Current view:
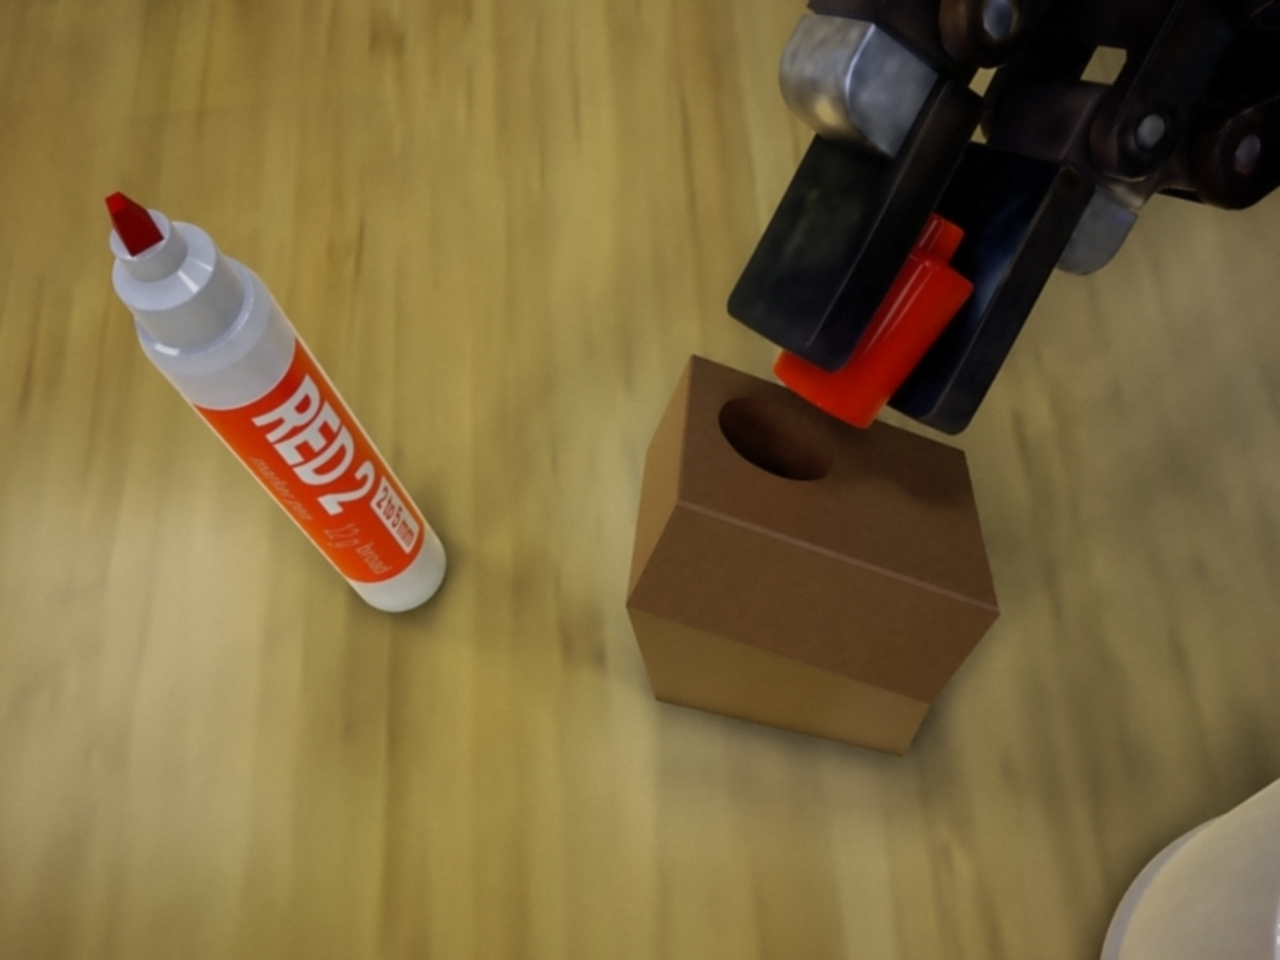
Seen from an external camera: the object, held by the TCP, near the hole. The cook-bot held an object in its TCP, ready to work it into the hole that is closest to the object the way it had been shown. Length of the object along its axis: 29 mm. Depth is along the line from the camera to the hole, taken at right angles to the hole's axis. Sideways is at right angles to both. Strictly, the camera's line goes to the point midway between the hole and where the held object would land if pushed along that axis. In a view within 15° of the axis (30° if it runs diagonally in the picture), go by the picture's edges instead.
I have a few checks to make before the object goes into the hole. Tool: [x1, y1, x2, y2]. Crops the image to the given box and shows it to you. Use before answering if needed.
[520, 160, 1010, 650]
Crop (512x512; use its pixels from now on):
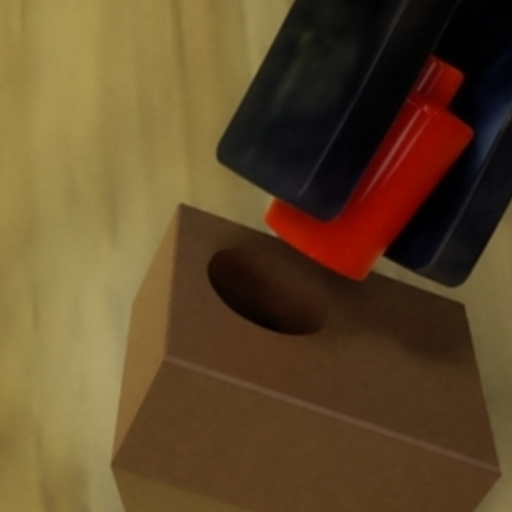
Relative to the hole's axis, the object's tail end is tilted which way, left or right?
right
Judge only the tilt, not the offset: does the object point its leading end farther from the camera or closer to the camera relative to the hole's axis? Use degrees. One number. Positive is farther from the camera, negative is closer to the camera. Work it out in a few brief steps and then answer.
If it were straight, the object would be seen about 61° from end-on
It's seen about 81° from end-on
Its tail end leans 81 - 61 = 20° farther from the camera, so its leading end points closer to the camera
So: -20
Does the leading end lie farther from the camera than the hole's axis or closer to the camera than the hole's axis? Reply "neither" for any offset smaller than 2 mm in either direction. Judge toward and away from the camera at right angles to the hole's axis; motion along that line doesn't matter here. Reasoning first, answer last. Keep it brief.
Leading end at [312, 249], hole at [267, 290]
Gap along the axis ≈ 9.1 mm
Pushed straight in, it lands at [284, 300]
Its miss has a component of 1.4 px closer to the camera
Scale that way ≈ 3.91 px/mm
Offset = 1.4 / 3.91 = 0.4 mm
So: neither
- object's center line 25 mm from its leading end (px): [419, 81]
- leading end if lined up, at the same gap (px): [295, 238]
